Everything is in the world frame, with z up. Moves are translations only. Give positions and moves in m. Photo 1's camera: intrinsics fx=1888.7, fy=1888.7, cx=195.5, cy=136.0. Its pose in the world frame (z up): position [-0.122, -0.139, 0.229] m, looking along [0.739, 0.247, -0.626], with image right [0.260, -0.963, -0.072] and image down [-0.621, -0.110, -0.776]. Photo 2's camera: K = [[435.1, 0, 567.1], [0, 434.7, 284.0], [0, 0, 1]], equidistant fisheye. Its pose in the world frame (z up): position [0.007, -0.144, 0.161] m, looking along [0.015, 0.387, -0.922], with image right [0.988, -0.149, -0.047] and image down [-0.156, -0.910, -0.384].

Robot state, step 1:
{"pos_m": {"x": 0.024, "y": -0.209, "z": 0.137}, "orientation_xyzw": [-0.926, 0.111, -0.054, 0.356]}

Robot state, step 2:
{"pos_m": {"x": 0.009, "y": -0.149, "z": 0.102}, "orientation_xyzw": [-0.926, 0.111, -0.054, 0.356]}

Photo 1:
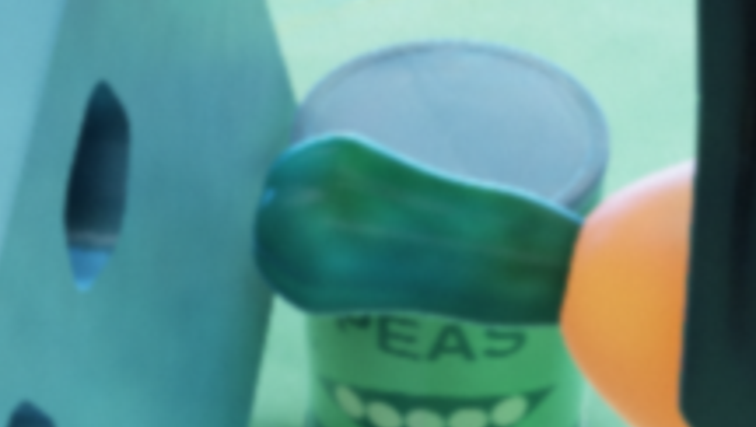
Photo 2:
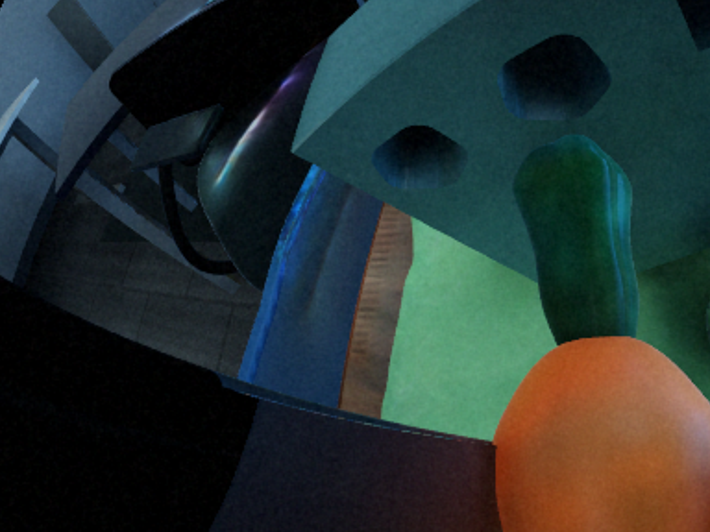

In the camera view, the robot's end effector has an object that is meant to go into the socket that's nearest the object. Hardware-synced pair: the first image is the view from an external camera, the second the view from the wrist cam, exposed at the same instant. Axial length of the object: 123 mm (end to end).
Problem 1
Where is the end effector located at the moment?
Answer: {"x": 0.009, "y": -0.149, "z": 0.102}
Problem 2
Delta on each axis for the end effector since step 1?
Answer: {"x": -0.015, "y": 0.060, "z": -0.035}
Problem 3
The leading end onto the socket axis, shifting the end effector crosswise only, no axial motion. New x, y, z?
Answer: {"x": 0.010, "y": -0.149, "z": 0.102}
